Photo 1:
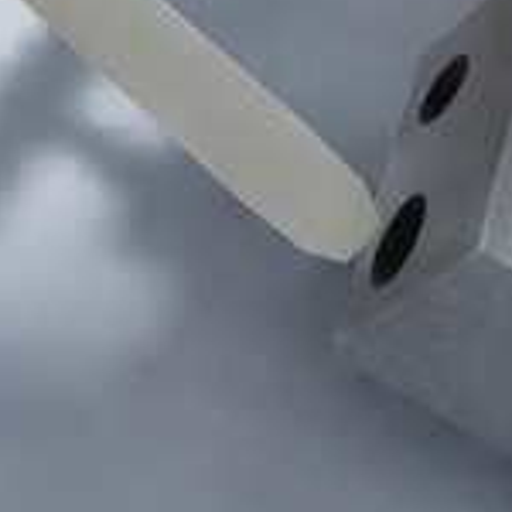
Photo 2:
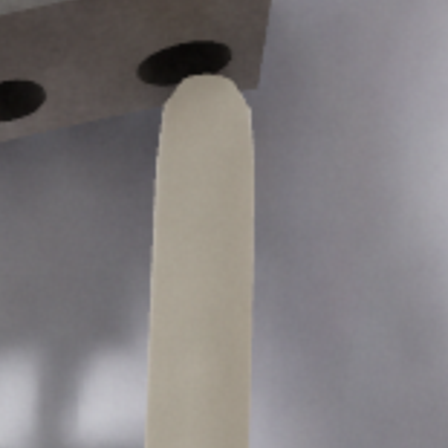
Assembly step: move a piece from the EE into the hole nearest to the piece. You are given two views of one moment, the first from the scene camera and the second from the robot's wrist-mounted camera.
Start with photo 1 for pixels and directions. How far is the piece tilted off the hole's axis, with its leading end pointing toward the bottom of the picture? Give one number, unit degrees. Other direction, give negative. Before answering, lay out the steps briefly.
Leading end at (362, 241)
30 mm back along its center line: (159, 61)
If it were straight, that would be at (128, 107)
The difference has a component of 56.0 px toward the top of the picture
At about 8.66 px/mm, that's 56.0 / 8.66 = 6.5 mm
Its rear end leans asin(6.5 / 30) = 13° that way, so its leading end points toward the bottom of the picture
So: +13
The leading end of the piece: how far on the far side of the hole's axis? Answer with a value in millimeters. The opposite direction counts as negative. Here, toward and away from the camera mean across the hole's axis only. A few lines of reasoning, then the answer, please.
Photo 1: leading end at (362, 241), hole at (398, 240)
Photo 2: leading end at (207, 84), hole at (184, 63)
Let g be the gap along the axis, d the offset away from photo 1's camera, and s the offset downward in photo 1
s ≈ 2.1 mm
In photo 1 it looks 3.1 mm out along the axis: 0.95 g + 0.31 d = 3.1
In photo 2 it looks 2.1 mm across the axis (right is positive): -0.73 d + 0.69 s = 2.1
Solving: g = 3.6 mm, d = -0.9 mm
So: -0.9
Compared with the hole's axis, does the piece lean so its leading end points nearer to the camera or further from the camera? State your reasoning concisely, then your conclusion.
If it were straight, the piece would be seen about 73° from end-on
It's seen about 82° from end-on
Its rear end leans 82 - 73 = 9° further from the camera, so its leading end points nearer to the camera
So: nearer
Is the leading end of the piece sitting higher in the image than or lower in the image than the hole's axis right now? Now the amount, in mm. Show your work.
Leading end at (362, 241), hole at (398, 240)
Gap along the axis ≈ 3.5 mm
Pushed straight in, it lands at (390, 257)
Its miss has a component of 19.0 px toward the bottom of the picture
Scale that way ≈ 8.88 px/mm
Offset = 19.0 / 8.88 = 2.1 mm
So: lower, 2.1 mm
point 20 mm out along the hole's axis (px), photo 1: (241, 150)
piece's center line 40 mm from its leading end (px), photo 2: (199, 375)
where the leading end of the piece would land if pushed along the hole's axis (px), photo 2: (201, 63)
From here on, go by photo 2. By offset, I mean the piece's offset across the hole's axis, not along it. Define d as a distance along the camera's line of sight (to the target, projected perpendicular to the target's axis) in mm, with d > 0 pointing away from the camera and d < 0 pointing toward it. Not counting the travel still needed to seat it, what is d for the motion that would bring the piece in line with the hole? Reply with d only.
-1.0
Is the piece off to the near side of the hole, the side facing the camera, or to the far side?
far
